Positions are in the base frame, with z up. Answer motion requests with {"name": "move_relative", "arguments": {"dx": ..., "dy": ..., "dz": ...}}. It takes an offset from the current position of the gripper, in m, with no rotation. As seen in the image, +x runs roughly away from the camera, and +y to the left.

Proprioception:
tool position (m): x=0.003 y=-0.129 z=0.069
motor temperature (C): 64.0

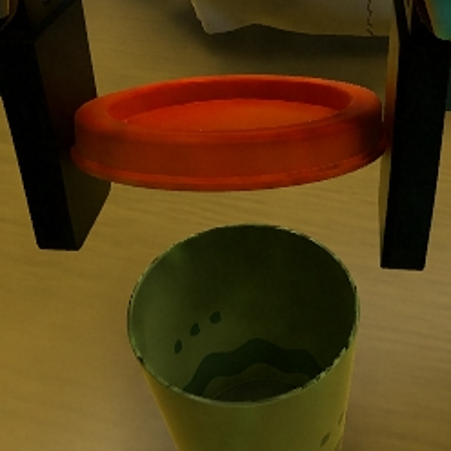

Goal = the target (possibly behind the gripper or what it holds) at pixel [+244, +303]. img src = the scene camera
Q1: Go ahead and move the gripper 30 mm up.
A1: {"name": "move_relative", "arguments": {"dx": 0.000, "dy": 0.000, "dz": 0.030}}

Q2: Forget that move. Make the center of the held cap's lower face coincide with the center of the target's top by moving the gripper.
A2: {"name": "move_relative", "arguments": {"dx": -0.005, "dy": -0.001, "dz": -0.034}}
